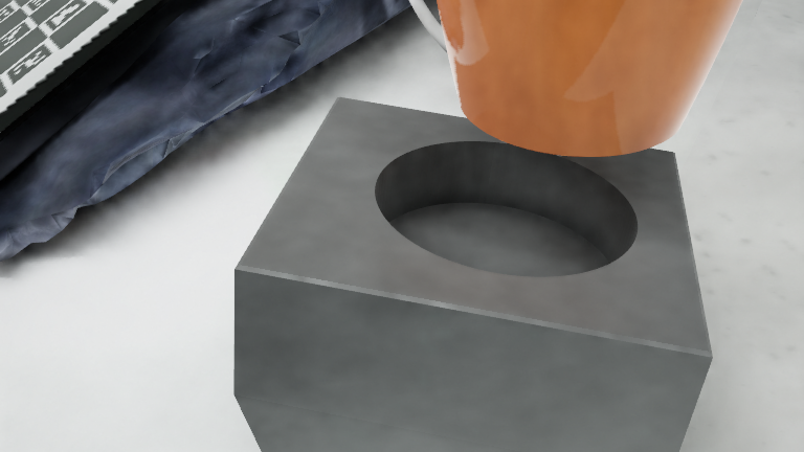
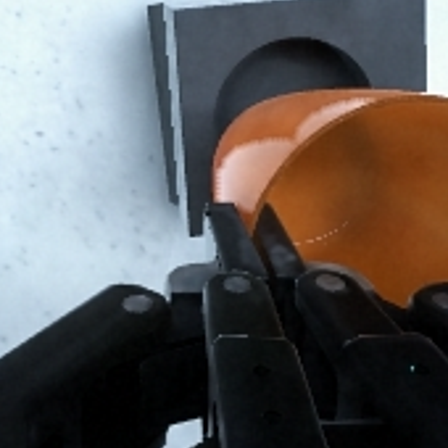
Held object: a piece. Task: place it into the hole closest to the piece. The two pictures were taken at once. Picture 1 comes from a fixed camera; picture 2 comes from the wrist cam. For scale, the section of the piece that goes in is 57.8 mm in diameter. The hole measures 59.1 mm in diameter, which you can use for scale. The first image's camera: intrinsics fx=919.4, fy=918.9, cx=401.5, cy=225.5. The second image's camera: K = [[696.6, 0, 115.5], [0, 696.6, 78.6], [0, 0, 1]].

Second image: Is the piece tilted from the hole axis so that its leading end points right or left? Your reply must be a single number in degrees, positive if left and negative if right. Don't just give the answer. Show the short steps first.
Leading end at (283, 167)
50 mm back along its center line: (350, 219)
If it were straight, that would be at (334, 224)
The difference has a component of 15.8 px right
At about 3.71 px/mm, that's 15.8 / 3.71 = 4.3 mm
Its tail end leans asin(4.3 / 50) = 5° that way, so its leading end points left
Final answer: +5
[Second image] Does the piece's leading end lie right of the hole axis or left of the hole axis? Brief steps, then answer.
Leading end at (283, 167), hole at (294, 118)
Gap along the axis ≈ 19.7 mm
Pushed straight in, it lands at (268, 151)
Its miss has a component of 25.3 px left
Scale that way ≈ 2.73 px/mm
Offset = 25.3 / 2.73 = 9.3 mm
Final answer: left
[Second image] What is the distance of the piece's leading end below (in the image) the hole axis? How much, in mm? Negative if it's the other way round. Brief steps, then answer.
Leading end at (283, 167), hole at (294, 118)
Gap along the axis ≈ 19.7 mm
Pushed straight in, it lands at (268, 151)
Its miss has a component of 32.5 px down in the image
Scale that way ≈ 2.67 px/mm
Offset = 32.5 / 2.67 = 12.2 mm
Final answer: +12.2
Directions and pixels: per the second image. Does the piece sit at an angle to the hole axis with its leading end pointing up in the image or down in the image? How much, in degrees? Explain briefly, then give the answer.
Leading end at (283, 167)
50 mm back along its center line: (350, 219)
If it were straight, that would be at (334, 224)
The difference has a component of 4.0 px up in the image
At about 3.56 px/mm, that's 4.0 / 3.56 = 1.1 mm
Its tail end leans asin(1.1 / 50) = 1° that way, so its leading end points down in the image
Final answer: down, 1°
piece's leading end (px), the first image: (569, 108)
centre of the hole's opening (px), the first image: (505, 201)
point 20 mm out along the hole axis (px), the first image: (520, 120)
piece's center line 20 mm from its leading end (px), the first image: (579, 22)
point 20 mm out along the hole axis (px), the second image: (312, 132)
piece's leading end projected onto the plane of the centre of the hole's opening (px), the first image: (552, 185)
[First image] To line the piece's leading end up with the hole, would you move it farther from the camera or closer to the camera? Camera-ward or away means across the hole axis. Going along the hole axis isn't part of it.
closer
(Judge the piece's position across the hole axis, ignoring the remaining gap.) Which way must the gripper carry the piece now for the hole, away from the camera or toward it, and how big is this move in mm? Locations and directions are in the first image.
Toward the camera, 11.7 mm.
